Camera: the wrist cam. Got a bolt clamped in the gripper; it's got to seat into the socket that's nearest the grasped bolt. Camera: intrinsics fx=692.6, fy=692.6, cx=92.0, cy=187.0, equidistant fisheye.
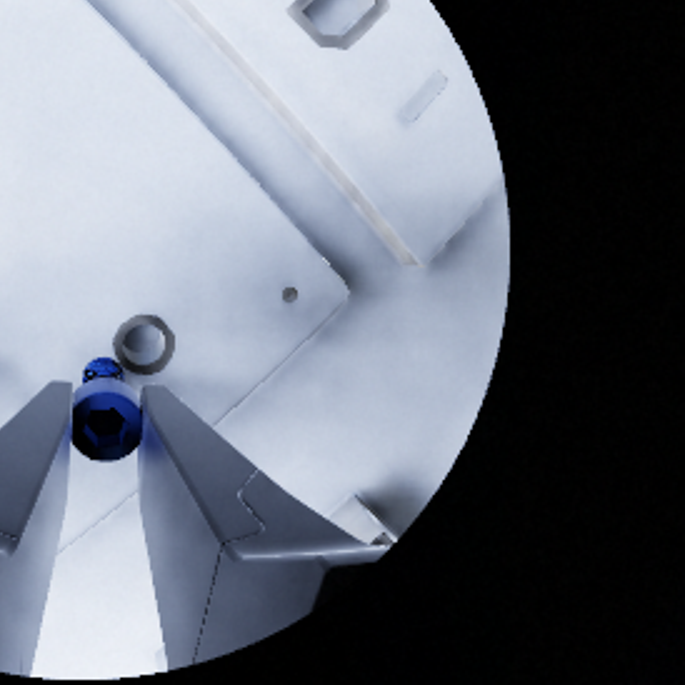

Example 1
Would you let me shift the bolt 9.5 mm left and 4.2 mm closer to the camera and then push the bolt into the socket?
Not yet. That move goes the wrong way. Shift the bolt 9.5 mm right and 4.2 mm closer to the camera. Then guide it straight in.
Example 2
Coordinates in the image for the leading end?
(103, 375)
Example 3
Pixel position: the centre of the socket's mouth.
(144, 345)
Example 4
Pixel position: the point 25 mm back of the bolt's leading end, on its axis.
(105, 420)
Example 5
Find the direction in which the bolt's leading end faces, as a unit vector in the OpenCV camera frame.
[0.00, -0.04, 1.00]
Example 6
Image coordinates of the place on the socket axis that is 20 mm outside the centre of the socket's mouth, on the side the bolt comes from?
(154, 374)
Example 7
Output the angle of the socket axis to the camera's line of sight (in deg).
16°
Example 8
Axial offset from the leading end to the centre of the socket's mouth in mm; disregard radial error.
1.1 mm
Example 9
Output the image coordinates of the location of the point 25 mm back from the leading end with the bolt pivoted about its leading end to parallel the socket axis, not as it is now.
(107, 419)
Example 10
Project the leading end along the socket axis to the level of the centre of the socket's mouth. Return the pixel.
(103, 373)
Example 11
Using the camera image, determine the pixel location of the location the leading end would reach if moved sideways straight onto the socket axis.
(144, 346)
